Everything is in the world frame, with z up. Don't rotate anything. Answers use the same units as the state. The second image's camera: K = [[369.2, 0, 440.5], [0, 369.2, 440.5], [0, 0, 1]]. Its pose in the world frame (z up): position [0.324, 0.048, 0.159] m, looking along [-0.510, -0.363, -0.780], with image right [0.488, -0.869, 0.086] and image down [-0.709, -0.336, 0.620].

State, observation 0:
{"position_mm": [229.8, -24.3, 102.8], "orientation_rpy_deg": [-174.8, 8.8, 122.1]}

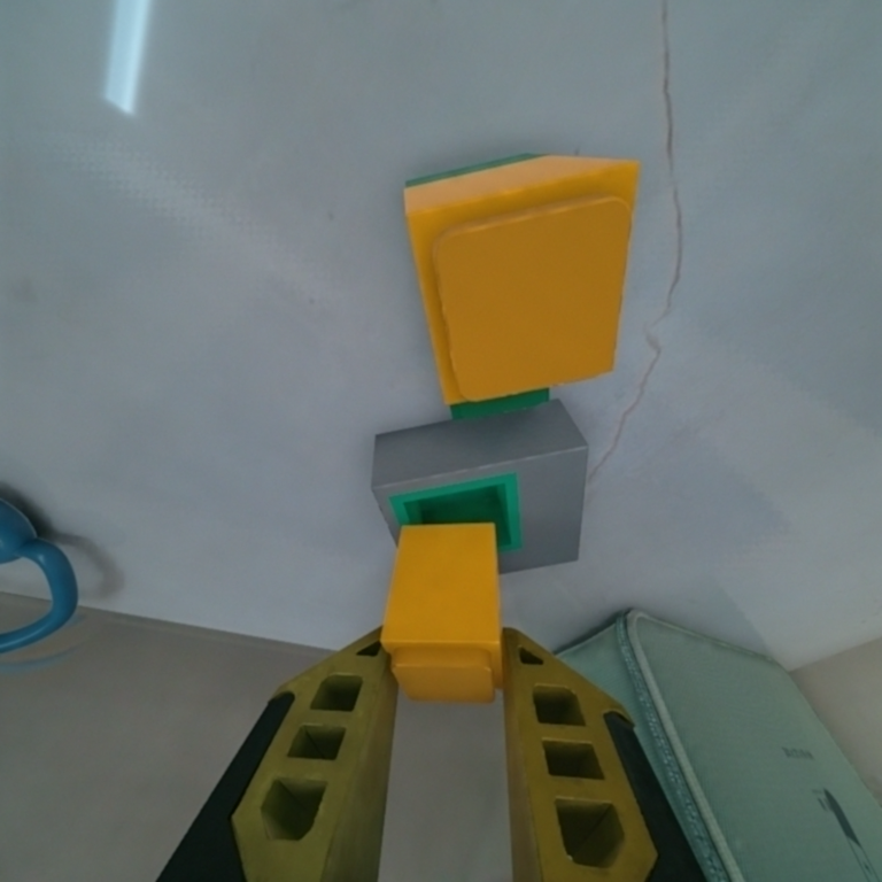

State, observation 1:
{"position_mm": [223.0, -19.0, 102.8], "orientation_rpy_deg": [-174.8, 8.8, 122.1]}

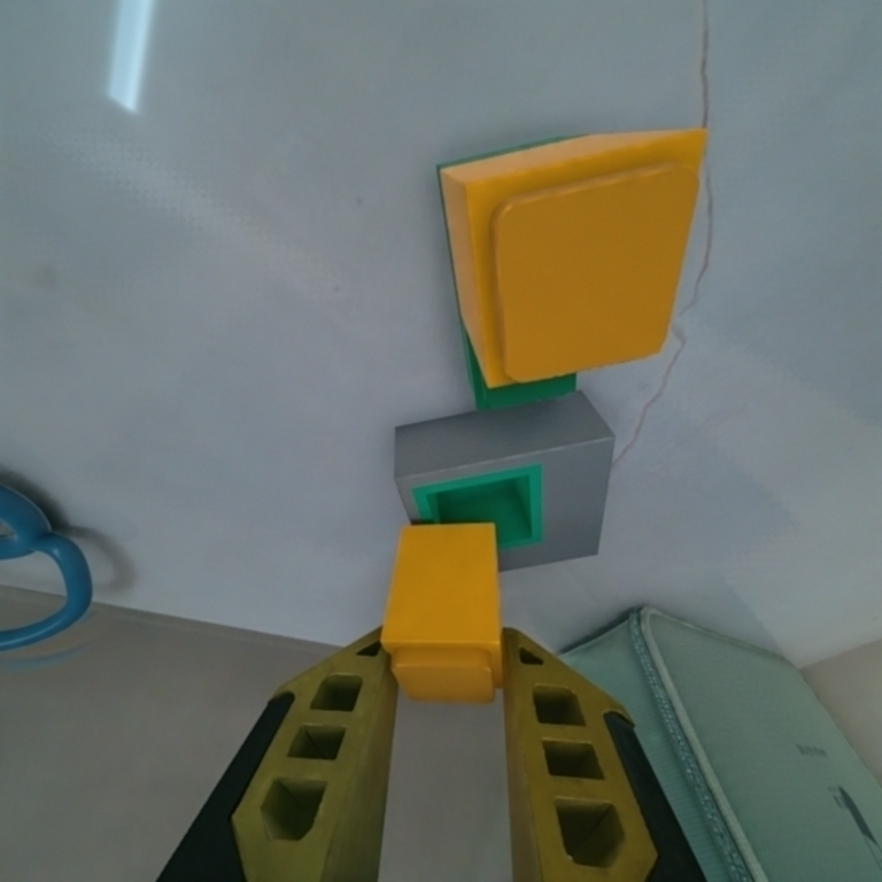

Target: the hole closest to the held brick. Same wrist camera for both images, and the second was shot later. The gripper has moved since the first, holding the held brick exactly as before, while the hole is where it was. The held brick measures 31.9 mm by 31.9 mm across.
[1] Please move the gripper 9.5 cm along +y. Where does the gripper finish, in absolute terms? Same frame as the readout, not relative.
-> [223.0, 76.0, 102.8]
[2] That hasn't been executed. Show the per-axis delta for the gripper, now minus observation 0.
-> [-6.8, 5.3, 0.0]
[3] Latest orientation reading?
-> [-174.8, 8.8, 122.1]
